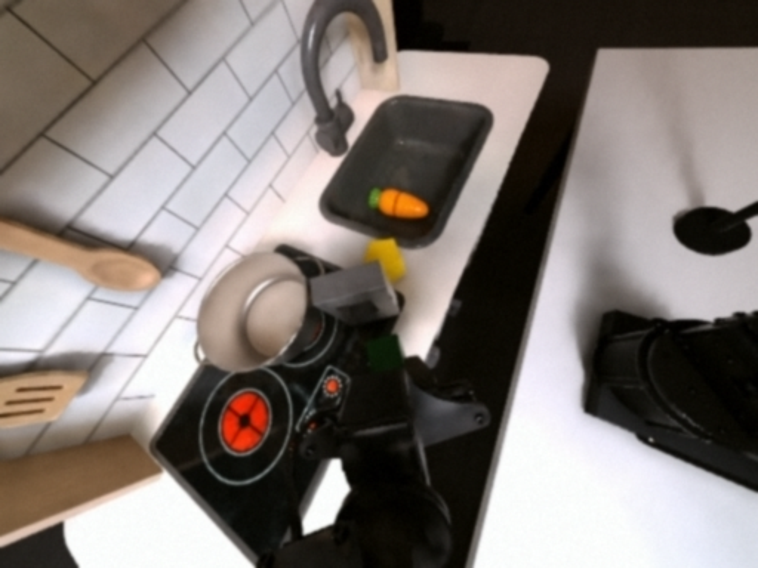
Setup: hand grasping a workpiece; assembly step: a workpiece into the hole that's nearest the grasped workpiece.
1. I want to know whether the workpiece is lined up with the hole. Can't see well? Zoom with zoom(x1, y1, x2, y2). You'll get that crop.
zoom(290, 250, 440, 400)
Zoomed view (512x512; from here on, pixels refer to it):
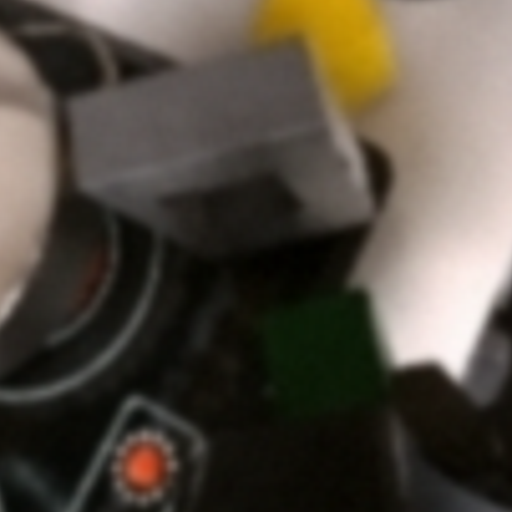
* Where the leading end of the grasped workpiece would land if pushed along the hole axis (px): [300, 197]
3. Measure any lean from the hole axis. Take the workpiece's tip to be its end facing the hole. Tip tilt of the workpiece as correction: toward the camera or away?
As correction, the tip should be tilted 5° toward the camera.
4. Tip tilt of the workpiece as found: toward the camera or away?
As found, the tip is tilted 5° away from the camera.
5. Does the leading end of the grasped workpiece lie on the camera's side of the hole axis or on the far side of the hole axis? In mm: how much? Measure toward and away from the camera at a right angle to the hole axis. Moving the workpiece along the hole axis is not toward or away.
Unclear from this view: probably between 7.0 mm to the camera's side and 12.0 mm to the far side. A closer look or another angle would help.
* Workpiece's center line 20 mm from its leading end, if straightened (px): [342, 397]
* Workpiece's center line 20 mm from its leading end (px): [342, 397]
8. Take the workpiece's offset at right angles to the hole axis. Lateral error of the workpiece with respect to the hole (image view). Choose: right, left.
Right
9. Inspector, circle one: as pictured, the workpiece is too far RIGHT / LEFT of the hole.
Right
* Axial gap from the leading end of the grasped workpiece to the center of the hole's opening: 31.3 mm
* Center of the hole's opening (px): [237, 204]
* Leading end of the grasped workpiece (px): [325, 315]
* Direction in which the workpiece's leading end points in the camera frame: [-0.20, -0.87, 0.45]
